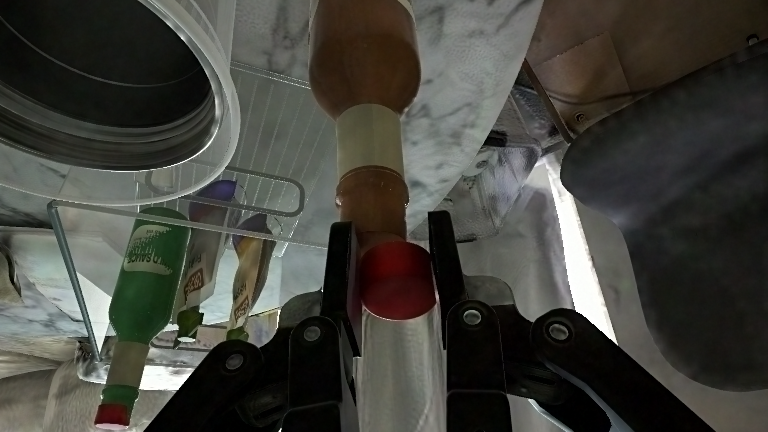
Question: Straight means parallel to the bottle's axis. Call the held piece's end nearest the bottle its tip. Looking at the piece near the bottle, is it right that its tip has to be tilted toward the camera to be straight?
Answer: Yes

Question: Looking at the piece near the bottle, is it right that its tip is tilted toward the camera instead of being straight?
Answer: No

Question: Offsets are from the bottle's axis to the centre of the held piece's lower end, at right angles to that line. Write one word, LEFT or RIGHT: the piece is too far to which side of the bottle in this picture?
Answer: RIGHT

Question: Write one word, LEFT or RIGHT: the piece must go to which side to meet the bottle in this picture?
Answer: LEFT

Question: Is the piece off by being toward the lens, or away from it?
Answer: Toward the lens, 2.5 mm.
